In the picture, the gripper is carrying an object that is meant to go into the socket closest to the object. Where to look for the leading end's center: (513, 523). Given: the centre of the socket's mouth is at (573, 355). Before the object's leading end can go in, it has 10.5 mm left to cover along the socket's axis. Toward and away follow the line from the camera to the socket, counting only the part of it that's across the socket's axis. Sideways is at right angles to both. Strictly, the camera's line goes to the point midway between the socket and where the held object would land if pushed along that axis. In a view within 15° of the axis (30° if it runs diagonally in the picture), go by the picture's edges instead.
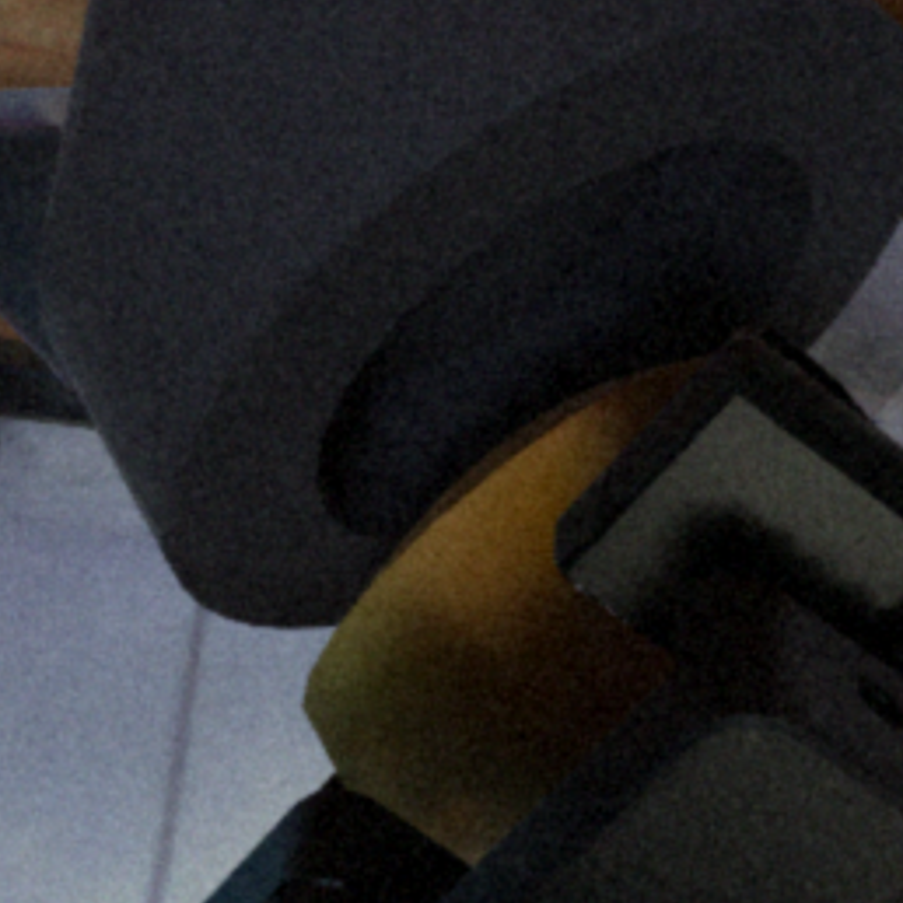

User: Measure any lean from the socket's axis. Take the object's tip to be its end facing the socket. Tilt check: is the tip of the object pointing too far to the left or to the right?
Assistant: left
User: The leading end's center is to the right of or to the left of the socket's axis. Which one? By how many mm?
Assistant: Left, 16.6 mm
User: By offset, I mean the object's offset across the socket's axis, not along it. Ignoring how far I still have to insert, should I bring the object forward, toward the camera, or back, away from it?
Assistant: I should bring it forward.
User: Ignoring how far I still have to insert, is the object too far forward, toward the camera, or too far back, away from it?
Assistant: It's too far back.
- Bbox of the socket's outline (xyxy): [315, 138, 812, 541]
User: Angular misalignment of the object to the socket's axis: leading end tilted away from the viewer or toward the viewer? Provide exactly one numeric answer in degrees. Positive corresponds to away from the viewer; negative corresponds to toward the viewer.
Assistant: -4
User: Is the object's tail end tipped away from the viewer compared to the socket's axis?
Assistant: Yes
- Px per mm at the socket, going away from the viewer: 3.7
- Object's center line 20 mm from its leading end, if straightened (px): (611, 669)
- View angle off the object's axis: 72°
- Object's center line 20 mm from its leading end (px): (628, 658)
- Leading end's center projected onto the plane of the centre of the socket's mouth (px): (465, 452)
